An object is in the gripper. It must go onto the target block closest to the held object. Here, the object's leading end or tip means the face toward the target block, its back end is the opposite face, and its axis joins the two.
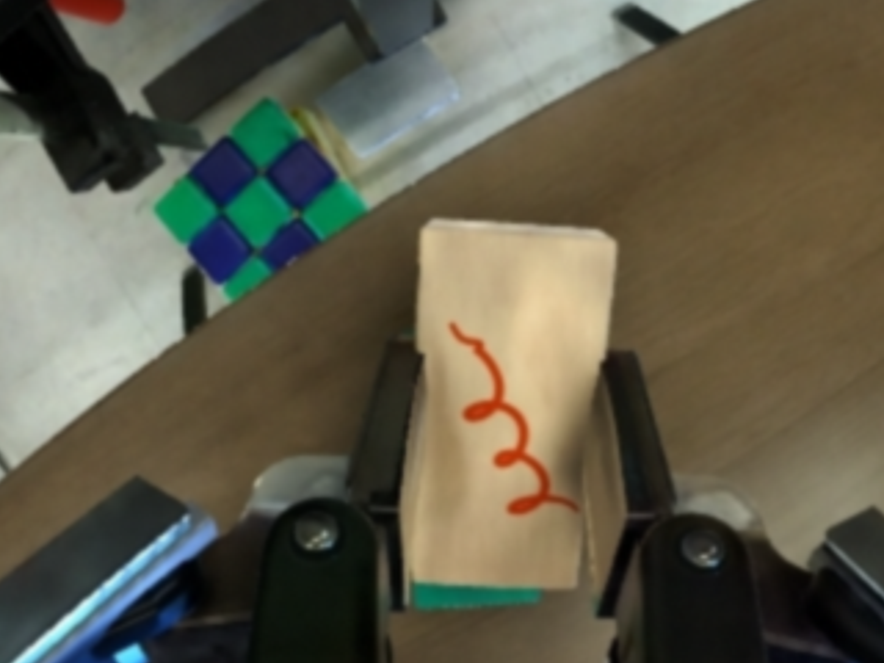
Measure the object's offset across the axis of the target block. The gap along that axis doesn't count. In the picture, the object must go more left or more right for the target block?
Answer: More left
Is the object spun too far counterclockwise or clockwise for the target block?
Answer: Clockwise
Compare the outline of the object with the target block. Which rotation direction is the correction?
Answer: Counterclockwise
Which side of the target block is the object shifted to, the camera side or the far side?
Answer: The camera side, 27.1 mm.
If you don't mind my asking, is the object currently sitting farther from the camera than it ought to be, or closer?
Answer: closer
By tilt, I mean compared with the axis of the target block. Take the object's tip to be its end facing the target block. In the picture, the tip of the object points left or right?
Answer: right
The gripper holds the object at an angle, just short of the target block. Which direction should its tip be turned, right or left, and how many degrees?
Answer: Left, 5.3 degrees
